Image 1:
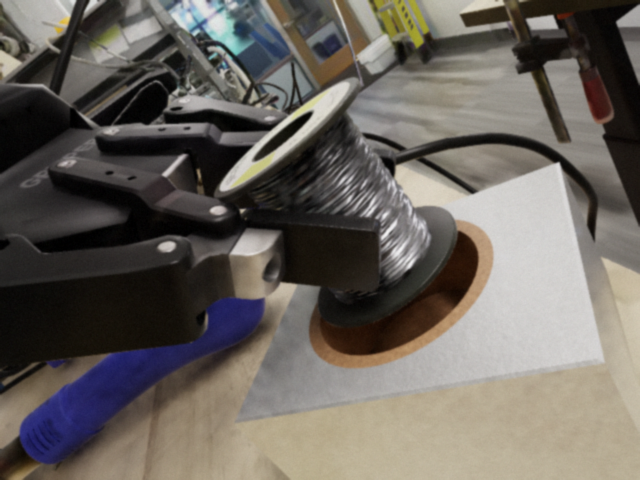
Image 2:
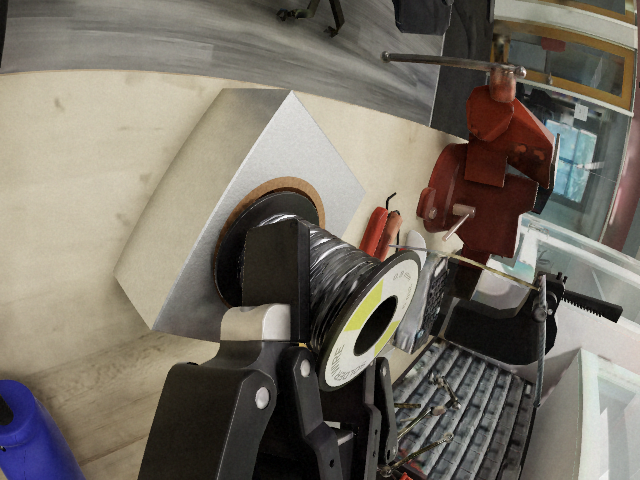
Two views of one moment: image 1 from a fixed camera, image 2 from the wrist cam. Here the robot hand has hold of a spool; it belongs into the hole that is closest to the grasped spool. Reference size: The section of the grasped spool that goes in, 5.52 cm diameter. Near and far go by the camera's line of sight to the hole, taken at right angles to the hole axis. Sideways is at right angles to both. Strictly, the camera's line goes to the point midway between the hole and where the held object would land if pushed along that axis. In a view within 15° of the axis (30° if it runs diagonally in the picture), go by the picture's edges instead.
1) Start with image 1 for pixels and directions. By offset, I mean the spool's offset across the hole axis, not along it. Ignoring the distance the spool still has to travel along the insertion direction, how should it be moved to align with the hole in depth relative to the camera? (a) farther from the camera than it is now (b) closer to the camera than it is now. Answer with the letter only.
b

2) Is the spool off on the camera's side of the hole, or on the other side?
the other side

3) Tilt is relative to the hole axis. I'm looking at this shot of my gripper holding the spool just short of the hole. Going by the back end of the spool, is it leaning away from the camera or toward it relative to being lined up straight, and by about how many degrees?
Away from the camera, 2°

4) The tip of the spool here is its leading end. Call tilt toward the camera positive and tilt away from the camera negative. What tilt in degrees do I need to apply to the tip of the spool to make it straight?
-2°

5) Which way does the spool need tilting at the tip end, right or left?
Left

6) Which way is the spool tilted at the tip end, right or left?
Right

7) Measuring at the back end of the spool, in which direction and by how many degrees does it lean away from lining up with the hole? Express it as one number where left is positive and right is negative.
+4°
